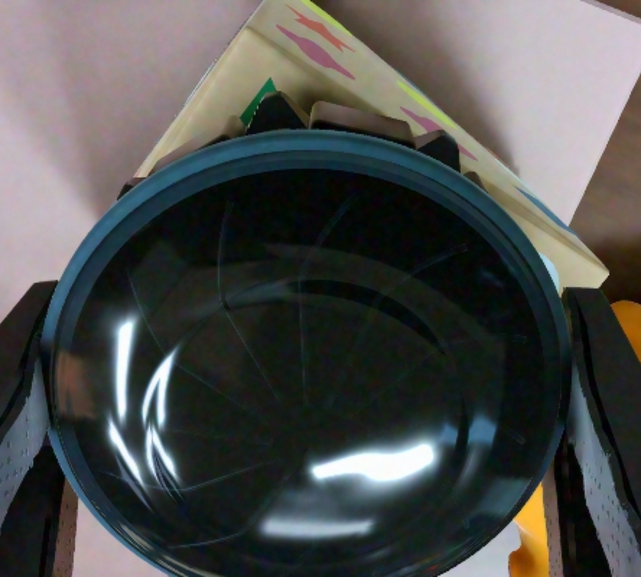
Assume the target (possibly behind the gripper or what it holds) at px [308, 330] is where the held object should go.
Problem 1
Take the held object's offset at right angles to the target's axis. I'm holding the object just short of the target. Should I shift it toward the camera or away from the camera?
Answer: I should shift it away from the camera.

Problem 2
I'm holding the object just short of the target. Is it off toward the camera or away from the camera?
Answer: It's off toward the camera.
